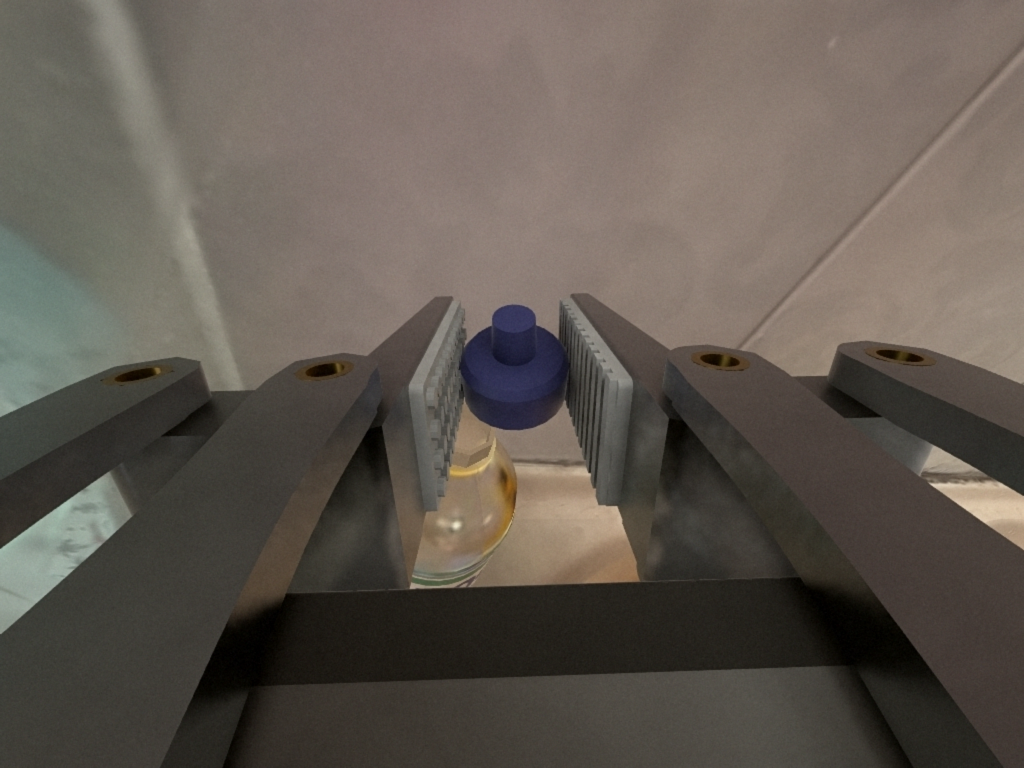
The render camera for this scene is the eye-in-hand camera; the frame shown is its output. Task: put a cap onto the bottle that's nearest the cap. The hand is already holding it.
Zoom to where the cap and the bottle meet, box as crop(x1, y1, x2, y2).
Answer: crop(350, 280, 640, 570)
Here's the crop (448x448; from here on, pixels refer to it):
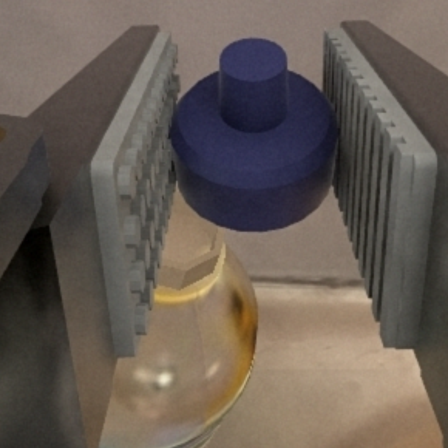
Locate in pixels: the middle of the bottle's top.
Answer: x=176, y=224
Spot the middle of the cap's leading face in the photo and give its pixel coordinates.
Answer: x=254, y=167
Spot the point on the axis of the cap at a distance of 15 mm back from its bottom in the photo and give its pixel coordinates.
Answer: x=253, y=97
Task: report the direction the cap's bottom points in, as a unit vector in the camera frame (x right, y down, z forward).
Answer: [0.01, 0.66, 0.75]
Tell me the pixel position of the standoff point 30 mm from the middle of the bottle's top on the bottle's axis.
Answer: x=210, y=110
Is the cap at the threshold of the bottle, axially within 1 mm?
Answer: No
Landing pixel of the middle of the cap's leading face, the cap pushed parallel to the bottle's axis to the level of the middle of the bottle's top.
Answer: x=222, y=246
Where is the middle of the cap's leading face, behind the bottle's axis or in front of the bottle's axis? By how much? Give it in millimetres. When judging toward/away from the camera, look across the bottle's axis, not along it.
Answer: In front, 1 mm
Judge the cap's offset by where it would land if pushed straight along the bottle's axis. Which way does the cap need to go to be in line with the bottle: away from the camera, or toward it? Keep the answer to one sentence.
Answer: It needs to go away from the camera.
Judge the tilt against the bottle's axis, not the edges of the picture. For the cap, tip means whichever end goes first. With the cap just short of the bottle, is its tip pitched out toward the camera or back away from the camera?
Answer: Back away from the camera
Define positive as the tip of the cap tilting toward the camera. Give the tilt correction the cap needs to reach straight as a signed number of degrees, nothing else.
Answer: 4.2
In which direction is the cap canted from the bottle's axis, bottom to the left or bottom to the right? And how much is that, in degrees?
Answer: Right, 14.9°
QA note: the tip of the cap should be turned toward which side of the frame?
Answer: Left
